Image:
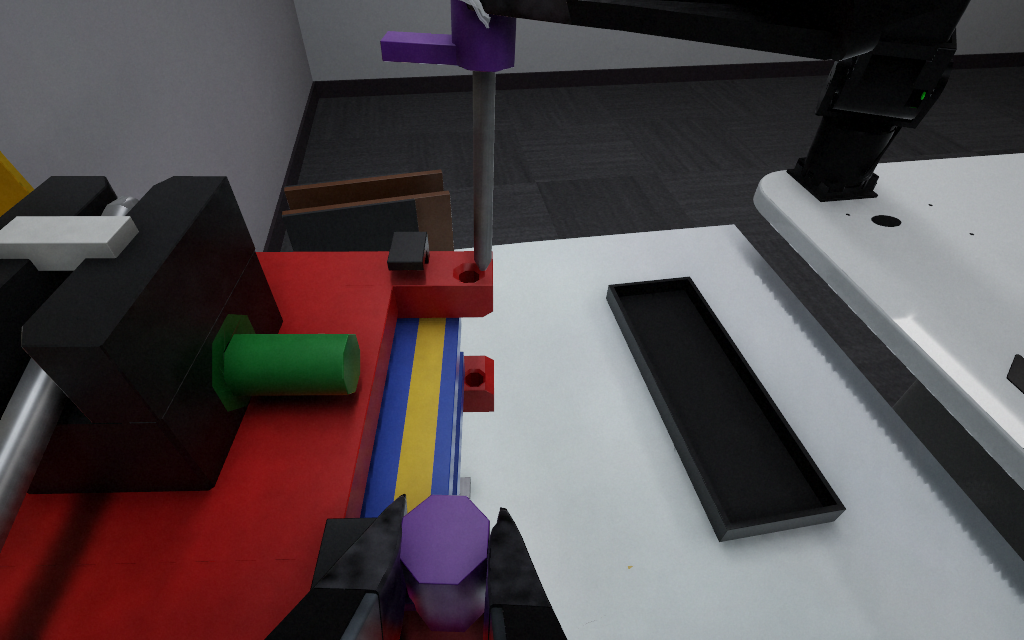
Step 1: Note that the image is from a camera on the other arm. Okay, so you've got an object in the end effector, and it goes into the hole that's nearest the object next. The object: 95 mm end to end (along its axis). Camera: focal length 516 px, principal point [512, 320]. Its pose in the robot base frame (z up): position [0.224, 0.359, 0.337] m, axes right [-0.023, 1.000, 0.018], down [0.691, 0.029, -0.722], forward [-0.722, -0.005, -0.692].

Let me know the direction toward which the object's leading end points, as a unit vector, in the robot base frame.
[0.01, -0.03, -1.00]
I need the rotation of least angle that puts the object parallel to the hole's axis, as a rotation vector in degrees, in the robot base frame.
[1, 1, 0]
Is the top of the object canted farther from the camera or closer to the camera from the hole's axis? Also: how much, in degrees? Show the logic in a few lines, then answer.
If it were straight, the object would be seen about 52° from end-on
It's seen about 52° from end-on
Its top leans 52 - 52 = 0°
Answer: 0°
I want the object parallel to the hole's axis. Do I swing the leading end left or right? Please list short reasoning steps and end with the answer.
Leading end at [482, 269]
50 mm back along its center line: [483, 132]
If it were straight, that would be at [479, 132]
The difference has a component of 4.7 px right
At about 3.46 px/mm, that's 4.7 / 3.46 = 1.4 mm
Its top leans asin(1.4 / 50) = 2° that way, so its leading end points left
Answer: right
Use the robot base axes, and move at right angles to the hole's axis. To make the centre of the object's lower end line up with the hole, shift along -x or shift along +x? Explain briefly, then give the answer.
Move right ≈ -5.0 mm, along [-0.10, 1.00, 0.00]
Move farther from the camera ≈ 2.3 mm, along [-1.00, -0.10, 0.00]
x: -5.0 × -0.1 + 2.3 × -1.0 = -1.8 mm
Answer: -x
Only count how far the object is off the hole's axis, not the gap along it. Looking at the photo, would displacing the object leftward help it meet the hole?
Yes
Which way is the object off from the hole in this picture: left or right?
right
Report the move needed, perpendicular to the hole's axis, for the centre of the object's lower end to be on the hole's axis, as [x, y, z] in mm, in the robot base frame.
[-1.8, -5.2, 0.0]
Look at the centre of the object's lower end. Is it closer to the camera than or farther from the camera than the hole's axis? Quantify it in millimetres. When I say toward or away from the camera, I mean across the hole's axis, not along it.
2.3 mm closer
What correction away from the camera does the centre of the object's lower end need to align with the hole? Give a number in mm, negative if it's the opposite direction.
2.3
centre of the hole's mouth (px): [468, 272]
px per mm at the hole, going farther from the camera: 1.7
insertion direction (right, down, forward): [-0.02, 0.72, 0.69]
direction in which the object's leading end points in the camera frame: [-0.04, 0.73, 0.68]
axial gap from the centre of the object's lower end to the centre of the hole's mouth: 3.0 mm
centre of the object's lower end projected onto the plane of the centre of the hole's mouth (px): [483, 276]
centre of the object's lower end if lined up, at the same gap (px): [468, 266]
